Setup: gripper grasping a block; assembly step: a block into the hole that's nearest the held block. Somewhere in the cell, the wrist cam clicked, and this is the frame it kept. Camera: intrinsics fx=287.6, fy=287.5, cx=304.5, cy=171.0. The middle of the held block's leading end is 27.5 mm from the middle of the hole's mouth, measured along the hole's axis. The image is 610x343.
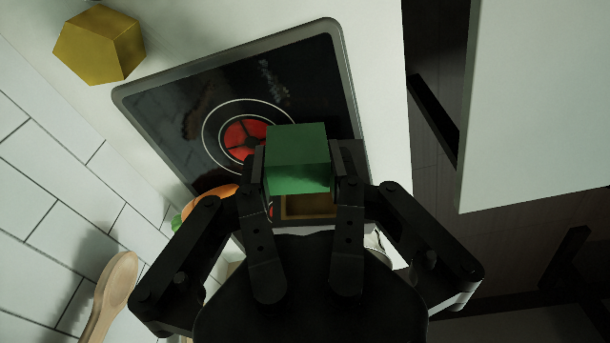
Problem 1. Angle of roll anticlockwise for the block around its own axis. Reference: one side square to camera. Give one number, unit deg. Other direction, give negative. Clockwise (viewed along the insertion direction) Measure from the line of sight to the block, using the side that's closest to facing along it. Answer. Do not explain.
-1
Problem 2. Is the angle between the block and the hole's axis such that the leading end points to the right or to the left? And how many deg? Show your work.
Leading end at [298, 172]
20 mm back along its center line: [296, 149]
If it were straight, that would be at [297, 156]
The difference has a component of 0.8 px to the left
At about 1.63 px/mm, that's 0.8 / 1.63 = 0.5 mm
Its rear end leans asin(0.5 / 20) = 1° that way, so its leading end points to the right
Answer: 1° right
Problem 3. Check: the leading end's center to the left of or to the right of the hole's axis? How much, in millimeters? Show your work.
Leading end at [298, 172], hole at [311, 189]
Gap along the axis ≈ 27.5 mm
Pushed straight in, it lands at [299, 189]
Its miss has a component of 11.4 px to the left
Scale that way ≈ 1.33 px/mm
Offset = 11.4 / 1.33 = 8.6 mm
Answer: 8.6 mm left
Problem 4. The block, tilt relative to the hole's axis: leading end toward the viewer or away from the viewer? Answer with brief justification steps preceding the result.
If it were straight, the block would be seen about 29° from end-on
It's seen about 44° from end-on
Its rear end leans 44 - 29 = 15° away from the viewer, so its leading end points toward the viewer
Answer: Toward
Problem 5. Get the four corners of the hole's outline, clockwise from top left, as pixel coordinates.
[284, 166], [335, 164], [340, 213], [284, 216]
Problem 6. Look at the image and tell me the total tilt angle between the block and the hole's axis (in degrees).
16
